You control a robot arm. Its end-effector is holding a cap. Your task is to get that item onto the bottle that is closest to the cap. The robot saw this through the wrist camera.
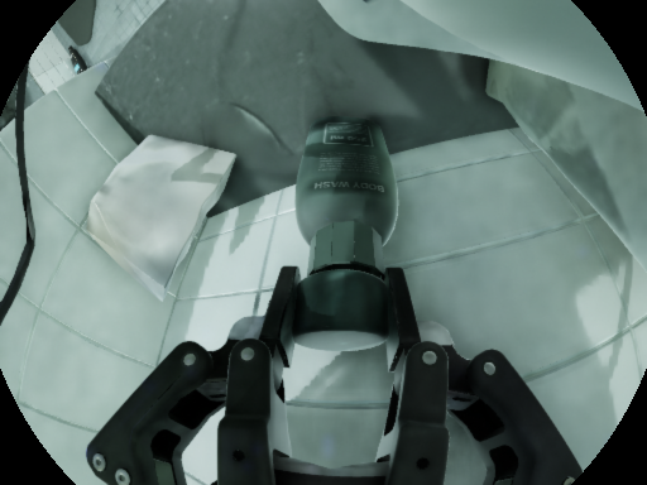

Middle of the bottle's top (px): [346, 282]
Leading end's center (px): [342, 288]
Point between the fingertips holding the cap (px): [341, 280]
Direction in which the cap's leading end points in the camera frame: [0.06, -0.79, 0.62]
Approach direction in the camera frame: [0.05, -0.79, 0.61]
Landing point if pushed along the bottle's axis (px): [342, 284]
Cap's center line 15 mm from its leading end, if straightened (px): [341, 322]
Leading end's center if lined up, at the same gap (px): [346, 286]
